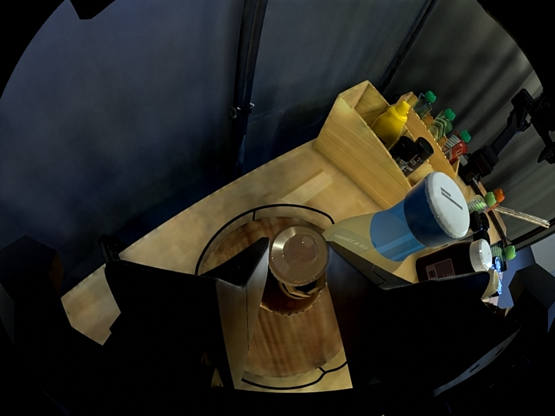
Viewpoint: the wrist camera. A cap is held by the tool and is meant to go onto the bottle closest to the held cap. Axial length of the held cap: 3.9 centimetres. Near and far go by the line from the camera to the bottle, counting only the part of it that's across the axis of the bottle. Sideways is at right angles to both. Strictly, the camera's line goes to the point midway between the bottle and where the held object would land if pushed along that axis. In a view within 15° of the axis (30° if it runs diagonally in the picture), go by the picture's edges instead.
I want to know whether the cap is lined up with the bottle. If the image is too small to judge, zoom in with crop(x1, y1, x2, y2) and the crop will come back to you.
crop(220, 200, 350, 330)
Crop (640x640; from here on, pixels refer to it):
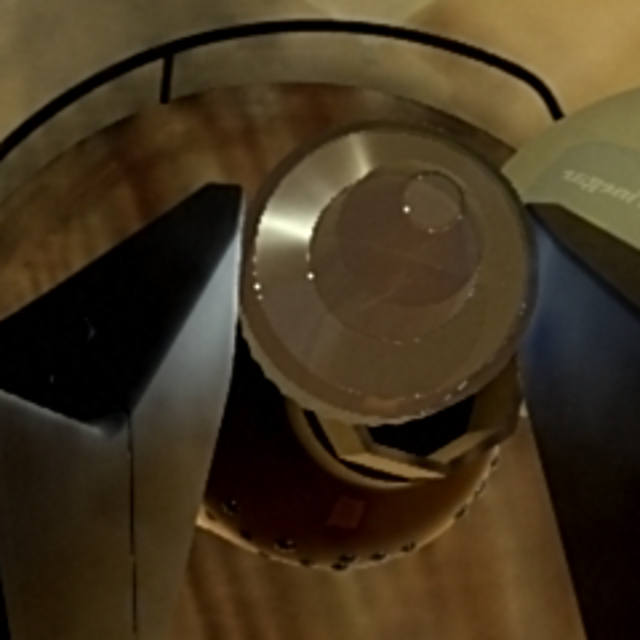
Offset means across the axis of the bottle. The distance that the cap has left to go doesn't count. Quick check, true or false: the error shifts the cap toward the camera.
True
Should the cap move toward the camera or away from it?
away
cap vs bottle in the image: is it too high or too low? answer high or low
high
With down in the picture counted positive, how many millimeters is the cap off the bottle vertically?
-11.1 mm
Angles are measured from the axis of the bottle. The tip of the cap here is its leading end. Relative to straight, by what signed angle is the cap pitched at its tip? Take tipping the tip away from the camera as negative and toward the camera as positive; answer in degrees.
-9°
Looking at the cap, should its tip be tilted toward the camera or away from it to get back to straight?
toward
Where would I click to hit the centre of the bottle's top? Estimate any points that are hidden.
[433, 368]
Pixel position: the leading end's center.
[372, 290]
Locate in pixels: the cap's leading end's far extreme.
[488, 228]
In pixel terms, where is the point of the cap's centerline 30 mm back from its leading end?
[414, 228]
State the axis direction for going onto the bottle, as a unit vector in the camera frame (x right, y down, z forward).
[-0.19, 0.42, 0.89]
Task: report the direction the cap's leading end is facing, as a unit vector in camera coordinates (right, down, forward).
[-0.03, 0.41, 0.91]
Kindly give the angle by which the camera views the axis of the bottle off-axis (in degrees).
20°
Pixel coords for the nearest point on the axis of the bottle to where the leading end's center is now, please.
[441, 364]
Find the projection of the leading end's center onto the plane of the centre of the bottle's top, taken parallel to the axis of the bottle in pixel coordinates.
[365, 295]
